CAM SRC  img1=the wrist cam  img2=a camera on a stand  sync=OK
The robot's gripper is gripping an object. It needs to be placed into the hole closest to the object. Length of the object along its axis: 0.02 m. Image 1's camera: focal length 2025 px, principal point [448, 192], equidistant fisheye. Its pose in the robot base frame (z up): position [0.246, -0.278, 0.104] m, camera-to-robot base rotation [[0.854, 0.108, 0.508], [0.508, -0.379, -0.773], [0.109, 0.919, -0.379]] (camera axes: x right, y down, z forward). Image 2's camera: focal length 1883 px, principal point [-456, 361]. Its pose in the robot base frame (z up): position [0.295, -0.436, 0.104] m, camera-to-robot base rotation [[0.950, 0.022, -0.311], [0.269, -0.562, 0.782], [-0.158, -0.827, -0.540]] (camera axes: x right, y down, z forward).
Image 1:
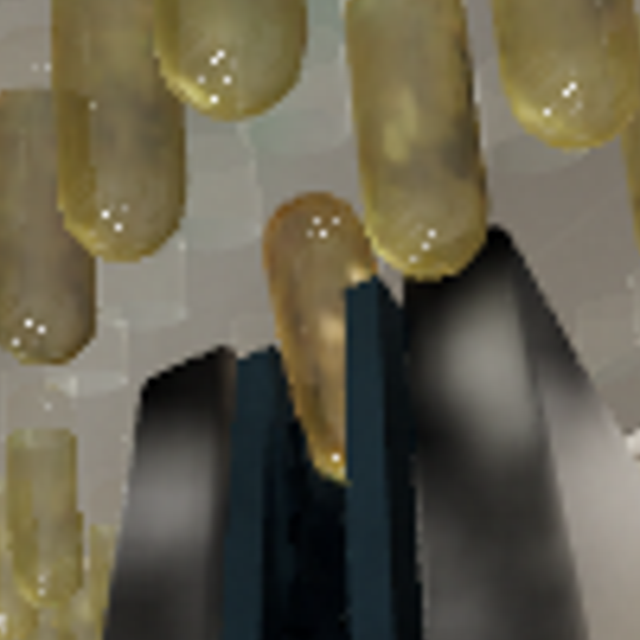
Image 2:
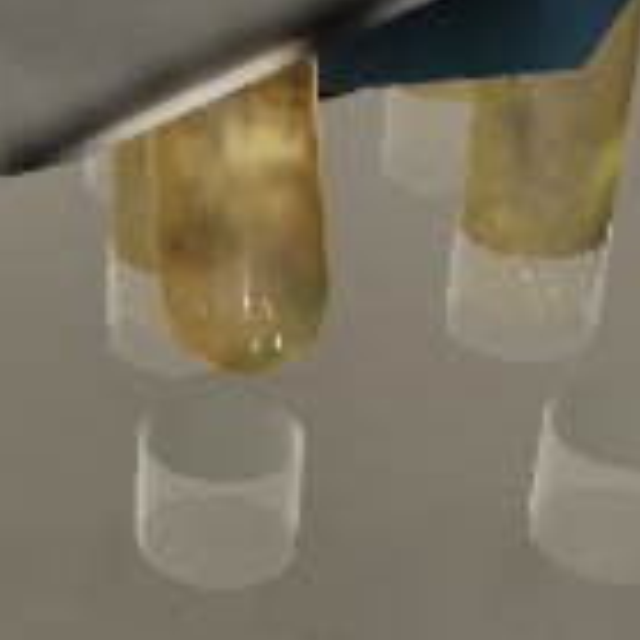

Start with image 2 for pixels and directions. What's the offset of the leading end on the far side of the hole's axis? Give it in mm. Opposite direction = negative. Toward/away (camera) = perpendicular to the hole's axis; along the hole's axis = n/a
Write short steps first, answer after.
Image 2: leading end at [250, 374], hole at [220, 434]
Image 1: leading end at [306, 208], hole at [297, 133]
Let g be the gap along the axis, d the offset away from image 2's camera, and s the offset to the right in image 2
s ≈ 1.0 mm
In image 2 it looks 2.4 mm out along the axis: 0.81 g + 0.59 d = 2.4
In image 1 it looks 4.3 mm out along the axis: 0.91 g - 0.35 d + 0.21 s = 4.3
Solving: g = 4.0 mm, d = -1.4 mm
Answer: -1.4
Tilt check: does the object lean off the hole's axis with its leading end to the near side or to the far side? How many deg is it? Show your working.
If it were straight, the object would be seen about 56° from end-on
It's seen about 78° from end-on
Its back end leans 78 - 56 = 22° to the far side, so its leading end points to the near side
Answer: 22 deg to the near side
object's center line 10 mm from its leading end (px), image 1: [336, 337]
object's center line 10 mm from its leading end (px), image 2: [231, 116]
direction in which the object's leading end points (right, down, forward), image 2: [0.14, 0.98, 0.17]
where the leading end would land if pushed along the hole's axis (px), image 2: [246, 456]
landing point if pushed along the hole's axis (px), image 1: [300, 145]
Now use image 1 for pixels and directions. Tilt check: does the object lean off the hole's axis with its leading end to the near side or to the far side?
far side
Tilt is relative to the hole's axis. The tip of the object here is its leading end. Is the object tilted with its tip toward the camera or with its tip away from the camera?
It's tilted 23° with its tip away from the camera.
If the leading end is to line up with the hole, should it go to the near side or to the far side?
near side
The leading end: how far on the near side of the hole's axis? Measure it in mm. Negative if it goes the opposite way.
-1.7
